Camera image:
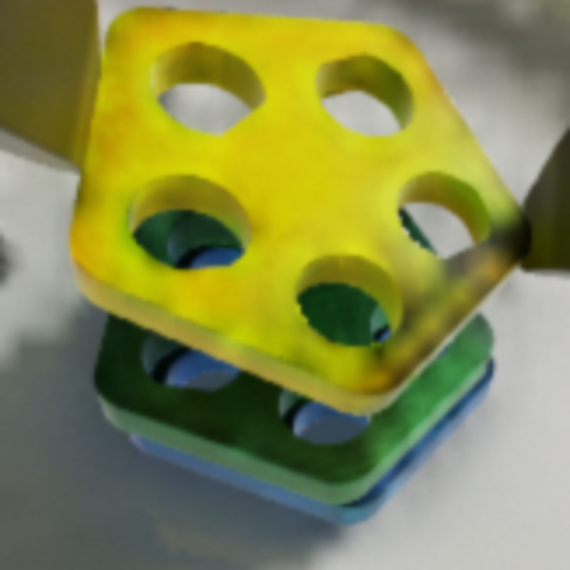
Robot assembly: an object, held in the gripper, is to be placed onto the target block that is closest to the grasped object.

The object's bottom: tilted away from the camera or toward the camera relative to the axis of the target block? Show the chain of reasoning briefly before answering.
If it were straight, the object would be seen about 38° from end-on
It's seen about 31° from end-on
Its top leans 38 - 31 = 7° toward the camera, so its bottom points away from the camera
So: away

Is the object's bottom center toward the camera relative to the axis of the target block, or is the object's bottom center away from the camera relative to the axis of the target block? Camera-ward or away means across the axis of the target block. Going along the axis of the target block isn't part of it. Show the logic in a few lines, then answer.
Bottom at [307, 215], target block at [301, 312]
Gap along the axis ≈ 18.3 mm
Pushed straight on, it lands at [306, 293]
Its miss has a component of 18.9 px away from the camera
Scale that way ≈ 5.81 px/mm
Offset = 18.9 / 5.81 = 3.3 mm
So: away

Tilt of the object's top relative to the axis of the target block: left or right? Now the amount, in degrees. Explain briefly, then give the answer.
Bottom at [307, 215]
10 mm back along its center line: [318, 174]
If it were straight, that would be at [307, 163]
The difference has a component of 11.0 px right
At about 8.99 px/mm, that's 11.0 / 8.99 = 1.2 mm
Its top leans asin(1.2 / 10) = 7° that way, so its bottom points left
So: 7° right

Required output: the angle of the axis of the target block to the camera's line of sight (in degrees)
32
